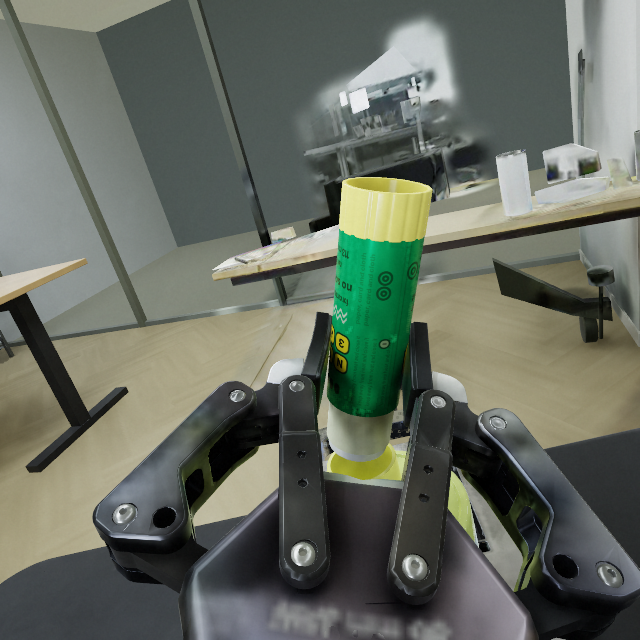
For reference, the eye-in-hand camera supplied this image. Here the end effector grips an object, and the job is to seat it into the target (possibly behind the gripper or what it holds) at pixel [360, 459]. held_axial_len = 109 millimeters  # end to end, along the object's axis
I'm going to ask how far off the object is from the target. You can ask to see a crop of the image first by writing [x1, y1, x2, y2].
[110, 160, 470, 520]
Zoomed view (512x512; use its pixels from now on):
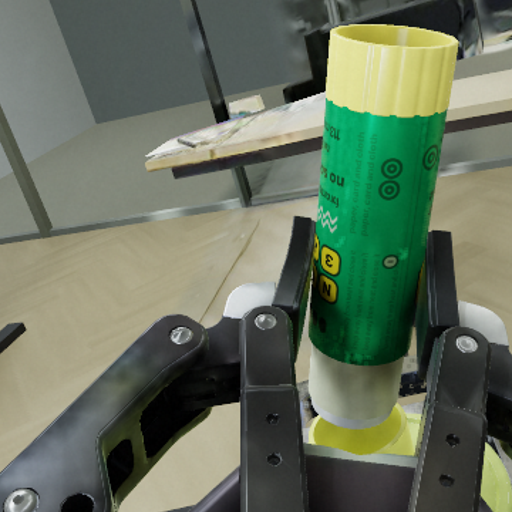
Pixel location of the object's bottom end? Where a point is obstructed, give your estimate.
(351, 402)
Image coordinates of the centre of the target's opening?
(356, 426)
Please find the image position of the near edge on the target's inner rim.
(365, 455)
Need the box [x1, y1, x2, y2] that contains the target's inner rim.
[313, 397, 401, 458]
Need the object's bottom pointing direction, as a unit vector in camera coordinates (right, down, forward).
[-0.06, 0.90, 0.43]
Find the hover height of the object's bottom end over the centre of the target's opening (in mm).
8.7 mm
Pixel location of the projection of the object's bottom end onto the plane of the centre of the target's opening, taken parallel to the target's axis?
(358, 424)
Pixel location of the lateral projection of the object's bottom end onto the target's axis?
(350, 403)
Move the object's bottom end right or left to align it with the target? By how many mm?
left, 0.4 mm
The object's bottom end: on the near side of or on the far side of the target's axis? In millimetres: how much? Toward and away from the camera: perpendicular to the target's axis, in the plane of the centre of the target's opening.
far side, 0.4 mm
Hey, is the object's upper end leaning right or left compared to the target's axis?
right
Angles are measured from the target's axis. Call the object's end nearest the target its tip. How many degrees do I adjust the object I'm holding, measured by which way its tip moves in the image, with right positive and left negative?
17.7°
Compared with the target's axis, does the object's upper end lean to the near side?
yes
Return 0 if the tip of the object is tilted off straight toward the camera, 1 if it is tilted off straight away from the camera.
1
